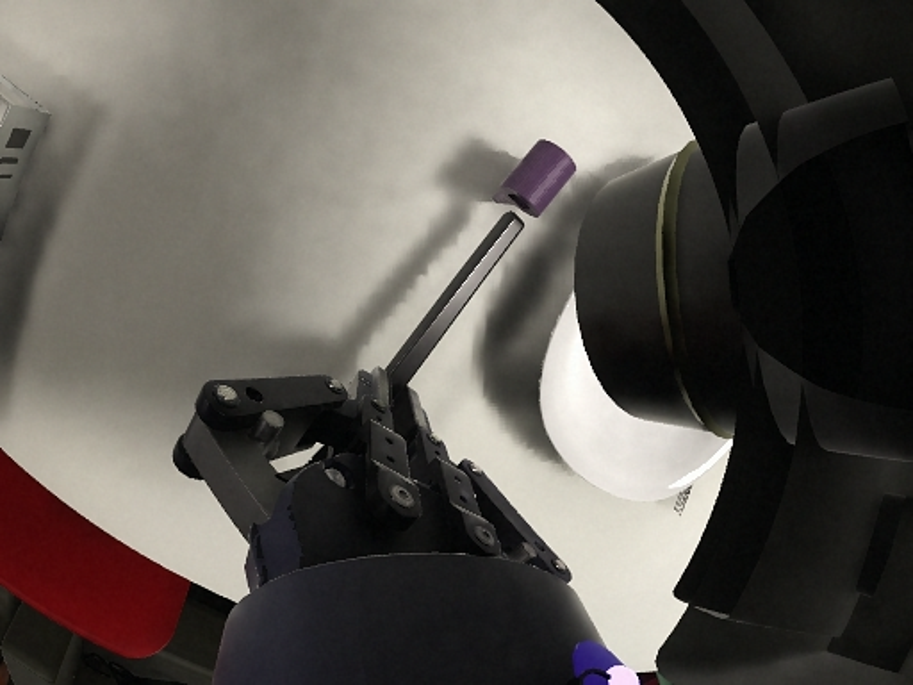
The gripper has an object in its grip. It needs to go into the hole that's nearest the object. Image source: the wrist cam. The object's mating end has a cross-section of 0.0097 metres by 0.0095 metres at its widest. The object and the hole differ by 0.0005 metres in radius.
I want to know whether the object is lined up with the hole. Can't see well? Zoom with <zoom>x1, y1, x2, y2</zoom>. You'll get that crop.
<zoom>420, 140, 600, 320</zoom>
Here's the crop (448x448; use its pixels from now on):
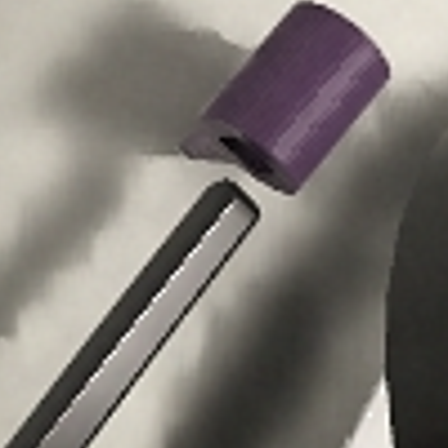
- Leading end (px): (242, 191)
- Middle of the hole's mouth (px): (246, 155)
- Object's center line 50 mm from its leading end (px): (78, 402)
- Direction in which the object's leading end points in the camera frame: [0.61, -0.79, -0.06]
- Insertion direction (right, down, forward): [0.62, -0.78, -0.12]
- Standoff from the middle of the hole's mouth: 4 mm
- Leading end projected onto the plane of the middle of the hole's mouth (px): (255, 175)

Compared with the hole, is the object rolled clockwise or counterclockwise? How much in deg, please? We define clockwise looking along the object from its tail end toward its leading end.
Can't tell exactly from this view: somewhere between 25° clockwise and 16° counterclockwise. I'd look again from closer, or from another side.

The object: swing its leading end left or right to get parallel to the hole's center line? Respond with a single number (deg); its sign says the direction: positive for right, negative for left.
1

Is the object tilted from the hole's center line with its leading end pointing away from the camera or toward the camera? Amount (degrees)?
Away, 3°

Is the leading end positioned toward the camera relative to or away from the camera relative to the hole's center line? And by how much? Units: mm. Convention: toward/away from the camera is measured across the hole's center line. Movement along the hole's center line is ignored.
Hard to tell from this view: somewhere between 6 mm away and 20 mm away. A closer look or another angle would help.

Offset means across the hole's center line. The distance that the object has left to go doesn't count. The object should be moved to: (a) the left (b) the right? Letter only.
a

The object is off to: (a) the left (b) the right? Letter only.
b

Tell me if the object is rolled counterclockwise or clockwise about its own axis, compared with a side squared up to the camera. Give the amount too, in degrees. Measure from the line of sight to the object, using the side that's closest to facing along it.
Can't tell exactly from this view: somewhere between 54° clockwise and 13° clockwise. A closer look or another angle would help.
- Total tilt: 4°
